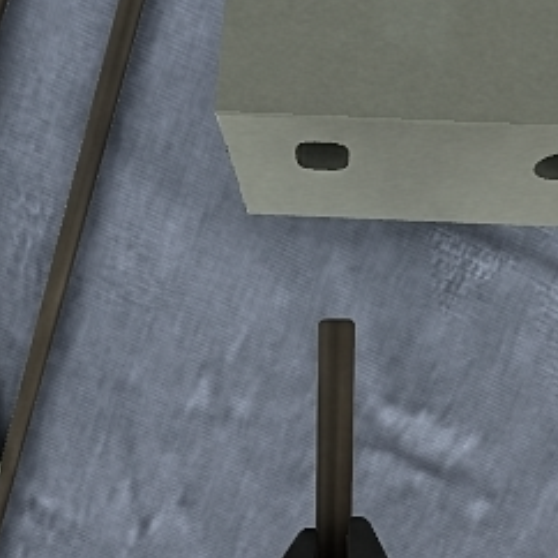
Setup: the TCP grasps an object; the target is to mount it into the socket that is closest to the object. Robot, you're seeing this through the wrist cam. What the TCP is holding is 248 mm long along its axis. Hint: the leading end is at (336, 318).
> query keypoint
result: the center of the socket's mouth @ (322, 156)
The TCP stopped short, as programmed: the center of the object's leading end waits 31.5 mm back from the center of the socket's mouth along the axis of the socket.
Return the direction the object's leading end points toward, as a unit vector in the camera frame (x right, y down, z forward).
[0.02, -1.00, -0.06]
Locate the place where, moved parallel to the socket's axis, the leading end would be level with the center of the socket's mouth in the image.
(344, 149)
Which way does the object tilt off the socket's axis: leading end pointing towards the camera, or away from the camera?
Towards
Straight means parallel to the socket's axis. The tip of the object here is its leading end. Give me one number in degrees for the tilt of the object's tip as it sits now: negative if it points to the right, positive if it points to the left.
+2°
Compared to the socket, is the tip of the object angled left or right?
Left.
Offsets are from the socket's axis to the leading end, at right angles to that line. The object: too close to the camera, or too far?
Too close
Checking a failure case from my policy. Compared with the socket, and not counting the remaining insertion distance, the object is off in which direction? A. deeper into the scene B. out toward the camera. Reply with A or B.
B
